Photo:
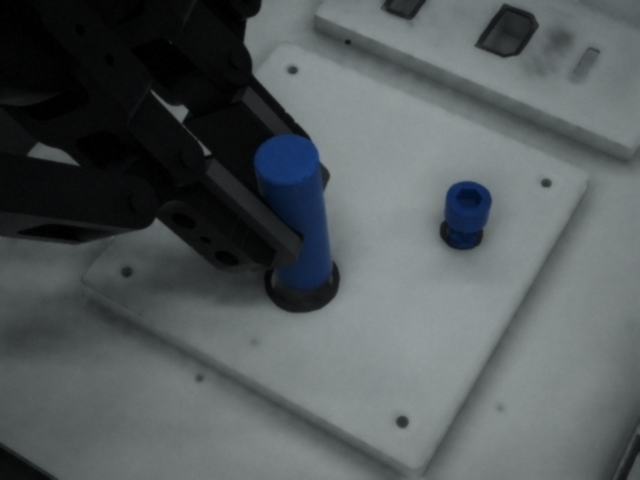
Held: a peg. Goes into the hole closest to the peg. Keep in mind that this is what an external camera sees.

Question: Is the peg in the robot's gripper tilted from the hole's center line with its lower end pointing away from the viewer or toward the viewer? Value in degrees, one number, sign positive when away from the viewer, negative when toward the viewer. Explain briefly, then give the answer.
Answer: Lower end at (304, 268)
50 mm back along its center line: (286, 157)
If it were straight, that would be at (299, 160)
The difference has a component of 3.6 px away from the viewer
At about 3.25 px/mm, that's 3.6 / 3.25 = 1.1 mm
Its rear end leans asin(1.1 / 50) = 1° that way, so its lower end points toward the viewer
So: -1
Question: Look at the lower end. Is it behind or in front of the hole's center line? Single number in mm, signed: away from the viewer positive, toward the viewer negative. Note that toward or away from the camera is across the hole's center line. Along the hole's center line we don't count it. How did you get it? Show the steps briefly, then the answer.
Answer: Lower end at (304, 268), hole at (302, 279)
Gap along the axis ≈ 3.2 mm
Pushed straight in, it lands at (305, 274)
Its miss has a component of 5.3 px away from the viewer
Scale that way ≈ 2.99 px/mm
Offset = 5.3 / 2.99 = 1.8 mm
So: 1.8
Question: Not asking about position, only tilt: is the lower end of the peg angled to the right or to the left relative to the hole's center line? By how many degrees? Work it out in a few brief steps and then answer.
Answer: Lower end at (304, 268)
50 mm back along its center line: (286, 157)
If it were straight, that would be at (299, 160)
The difference has a component of 12.5 px to the left
At about 4.09 px/mm, that's 12.5 / 4.09 = 3.1 mm
Its rear end leans asin(3.1 / 50) = 4° that way, so its lower end points to the right
So: 4° right
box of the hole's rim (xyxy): [271, 254, 332, 306]
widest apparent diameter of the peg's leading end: 57 px
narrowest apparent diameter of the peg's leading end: 47 px
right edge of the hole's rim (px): (332, 278)
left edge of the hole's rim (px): (271, 281)
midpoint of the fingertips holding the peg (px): (272, 209)
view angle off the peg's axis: 33°
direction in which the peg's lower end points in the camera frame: [0.08, 0.56, 0.82]
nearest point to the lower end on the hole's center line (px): (301, 274)
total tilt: 4°
